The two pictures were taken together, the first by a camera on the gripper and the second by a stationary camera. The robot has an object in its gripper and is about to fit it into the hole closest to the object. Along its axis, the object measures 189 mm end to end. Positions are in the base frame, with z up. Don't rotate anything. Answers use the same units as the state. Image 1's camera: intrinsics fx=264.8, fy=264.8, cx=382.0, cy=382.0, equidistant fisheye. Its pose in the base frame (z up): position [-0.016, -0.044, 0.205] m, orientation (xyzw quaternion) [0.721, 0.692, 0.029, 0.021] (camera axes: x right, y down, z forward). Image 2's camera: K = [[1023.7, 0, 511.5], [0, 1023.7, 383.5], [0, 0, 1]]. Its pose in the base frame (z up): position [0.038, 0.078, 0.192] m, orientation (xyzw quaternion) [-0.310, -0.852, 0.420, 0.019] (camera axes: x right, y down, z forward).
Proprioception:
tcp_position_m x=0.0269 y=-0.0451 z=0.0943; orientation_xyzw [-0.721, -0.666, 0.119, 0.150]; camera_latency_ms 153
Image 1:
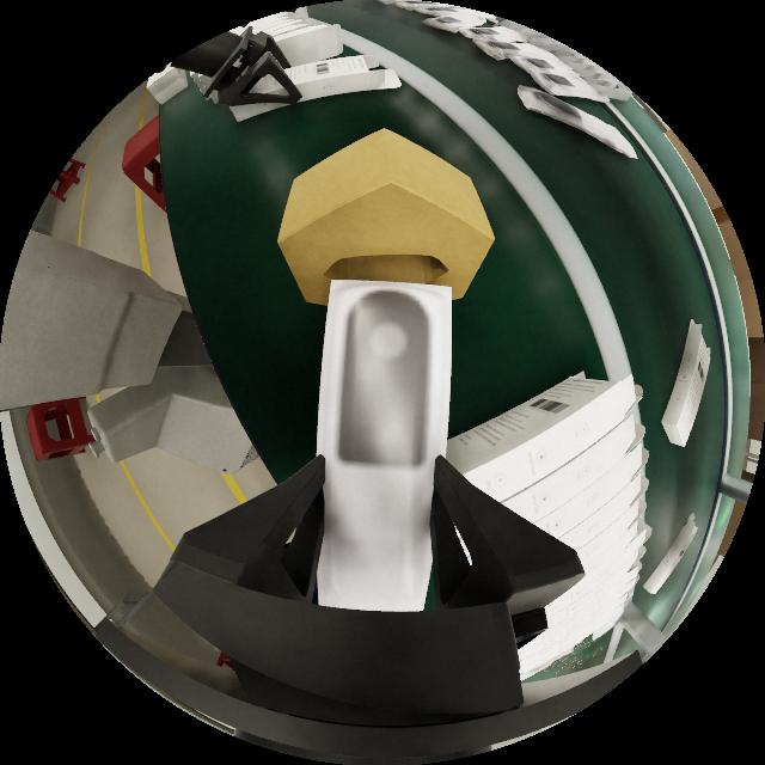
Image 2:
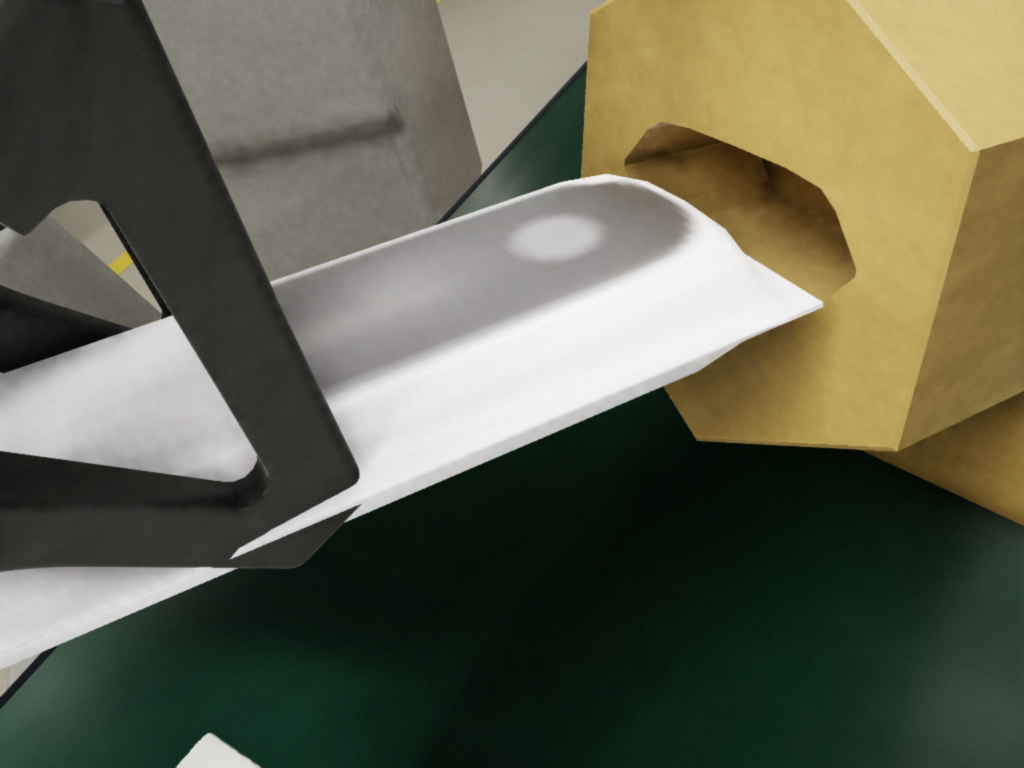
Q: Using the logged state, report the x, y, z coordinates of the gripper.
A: x=0.0269 y=-0.0451 z=0.0943
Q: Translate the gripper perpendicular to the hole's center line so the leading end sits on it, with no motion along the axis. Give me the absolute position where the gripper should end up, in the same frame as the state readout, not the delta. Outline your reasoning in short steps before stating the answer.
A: Now at x=0.0269 y=-0.0451 z=0.0943
Move by x=-0.0008 y=-0.0020 z=0.0027
x: 0.0269 - 0.0008 = 0.0261
y: -0.0451 - 0.0020 = -0.0471
z: 0.0943 + 0.0027 = 0.0970
Final answer: x=0.0261 y=-0.0471 z=0.0970
